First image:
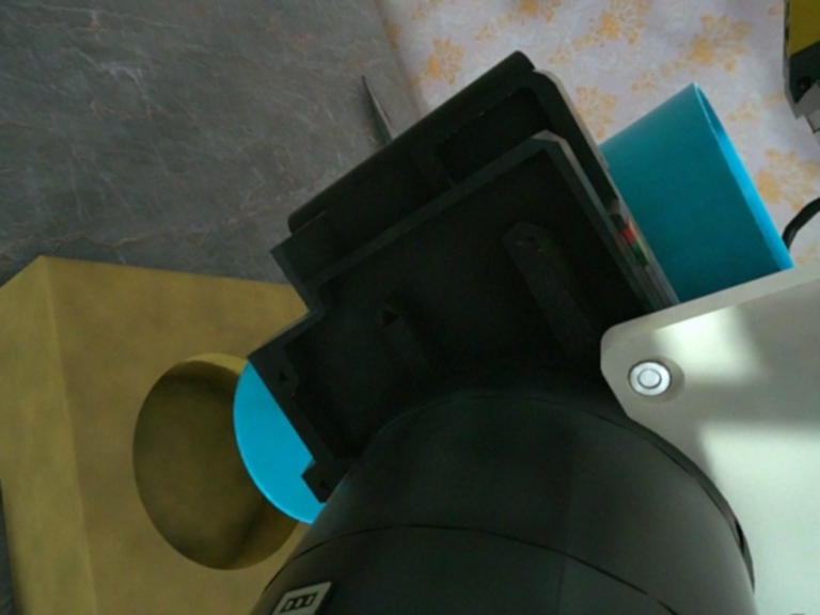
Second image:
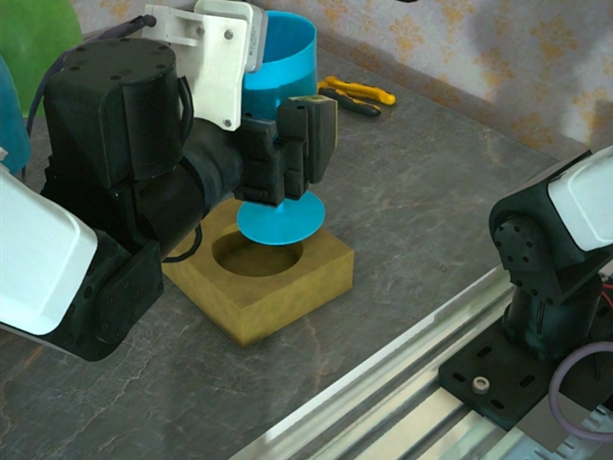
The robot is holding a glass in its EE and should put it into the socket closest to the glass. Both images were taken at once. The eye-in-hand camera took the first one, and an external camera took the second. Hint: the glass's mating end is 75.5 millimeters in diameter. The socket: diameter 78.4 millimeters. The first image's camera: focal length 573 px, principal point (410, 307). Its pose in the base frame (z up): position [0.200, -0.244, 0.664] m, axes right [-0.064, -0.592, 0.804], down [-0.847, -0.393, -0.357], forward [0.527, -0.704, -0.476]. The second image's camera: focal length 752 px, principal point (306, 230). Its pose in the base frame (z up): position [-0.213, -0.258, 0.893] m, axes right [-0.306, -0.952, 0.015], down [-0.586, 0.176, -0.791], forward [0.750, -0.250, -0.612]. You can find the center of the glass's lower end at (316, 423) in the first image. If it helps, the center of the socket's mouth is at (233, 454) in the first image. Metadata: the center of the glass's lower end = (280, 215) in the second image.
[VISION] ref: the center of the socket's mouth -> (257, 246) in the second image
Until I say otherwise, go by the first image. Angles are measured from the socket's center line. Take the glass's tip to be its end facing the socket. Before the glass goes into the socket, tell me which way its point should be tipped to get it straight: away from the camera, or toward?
Toward

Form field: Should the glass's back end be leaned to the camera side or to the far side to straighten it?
The back end should be leaned 6° to the far side.

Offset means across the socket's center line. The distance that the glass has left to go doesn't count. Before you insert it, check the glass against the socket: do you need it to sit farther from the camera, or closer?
Closer

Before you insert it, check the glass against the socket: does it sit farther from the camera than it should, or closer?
Farther
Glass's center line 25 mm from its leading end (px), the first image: (360, 406)
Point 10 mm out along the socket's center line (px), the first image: (251, 447)
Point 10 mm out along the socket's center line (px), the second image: (257, 237)
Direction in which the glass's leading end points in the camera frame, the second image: [0.07, 0.75, 0.65]
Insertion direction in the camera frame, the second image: [-0.01, 0.79, 0.61]
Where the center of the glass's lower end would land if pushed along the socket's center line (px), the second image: (281, 232)
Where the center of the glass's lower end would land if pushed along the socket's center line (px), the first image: (284, 435)

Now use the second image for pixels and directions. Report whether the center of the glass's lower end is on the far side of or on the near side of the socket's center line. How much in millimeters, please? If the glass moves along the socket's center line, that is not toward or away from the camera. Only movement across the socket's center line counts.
19.1 mm to the far side
